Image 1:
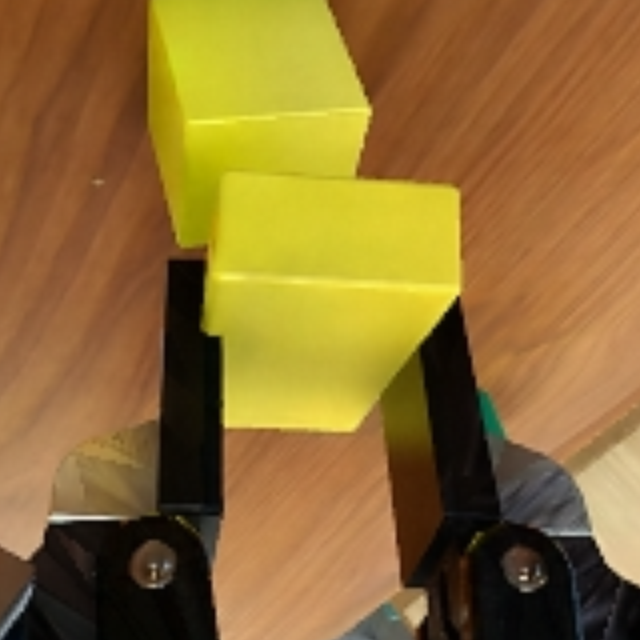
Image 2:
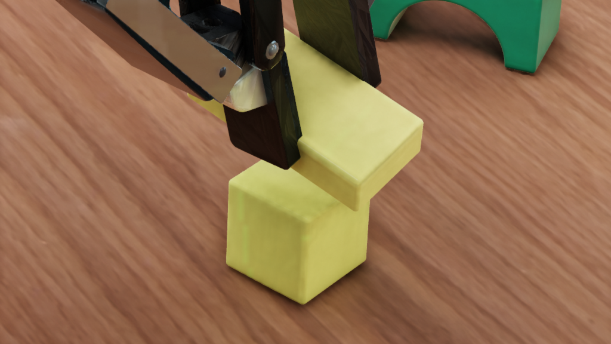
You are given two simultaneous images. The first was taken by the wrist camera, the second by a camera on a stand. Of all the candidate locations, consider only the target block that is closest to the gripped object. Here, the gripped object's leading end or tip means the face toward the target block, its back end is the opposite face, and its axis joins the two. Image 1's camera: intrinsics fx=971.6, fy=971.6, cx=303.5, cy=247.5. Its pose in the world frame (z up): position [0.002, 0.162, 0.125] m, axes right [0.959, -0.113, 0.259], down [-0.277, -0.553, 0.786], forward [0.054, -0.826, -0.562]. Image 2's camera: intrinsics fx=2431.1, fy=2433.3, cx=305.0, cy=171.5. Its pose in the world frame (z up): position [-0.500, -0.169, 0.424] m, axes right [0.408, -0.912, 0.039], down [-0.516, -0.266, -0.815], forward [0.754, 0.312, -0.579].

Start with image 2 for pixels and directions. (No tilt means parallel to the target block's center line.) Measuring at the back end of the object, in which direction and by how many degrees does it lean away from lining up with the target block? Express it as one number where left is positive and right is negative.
-1.5°

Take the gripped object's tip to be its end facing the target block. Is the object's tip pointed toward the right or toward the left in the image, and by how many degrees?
Toward the left, 1.5°

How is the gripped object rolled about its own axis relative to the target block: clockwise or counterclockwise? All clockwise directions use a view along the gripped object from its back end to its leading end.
Counterclockwise

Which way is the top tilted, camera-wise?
Toward the camera.

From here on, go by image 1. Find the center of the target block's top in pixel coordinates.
[272, 184]

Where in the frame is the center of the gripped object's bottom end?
[303, 276]

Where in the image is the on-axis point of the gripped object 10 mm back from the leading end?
[303, 341]

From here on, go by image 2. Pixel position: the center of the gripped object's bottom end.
[303, 124]

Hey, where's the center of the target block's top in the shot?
[300, 177]

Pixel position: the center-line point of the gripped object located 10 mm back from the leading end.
[305, 101]

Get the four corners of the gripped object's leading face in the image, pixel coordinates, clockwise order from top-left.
[185, 97], [252, 37], [421, 151], [356, 215]

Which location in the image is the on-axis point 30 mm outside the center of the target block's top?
[304, 87]

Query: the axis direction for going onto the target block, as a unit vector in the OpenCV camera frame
[-0.04, 0.81, 0.58]

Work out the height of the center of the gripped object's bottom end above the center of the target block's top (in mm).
17.9

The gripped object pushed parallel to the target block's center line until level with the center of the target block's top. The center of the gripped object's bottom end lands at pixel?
[300, 177]

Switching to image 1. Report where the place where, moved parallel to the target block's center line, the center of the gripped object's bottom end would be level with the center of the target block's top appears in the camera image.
[273, 184]

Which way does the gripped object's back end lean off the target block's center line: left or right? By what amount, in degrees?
15.9 degrees left

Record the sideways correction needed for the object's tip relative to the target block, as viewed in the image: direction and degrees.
Left, 15.9°
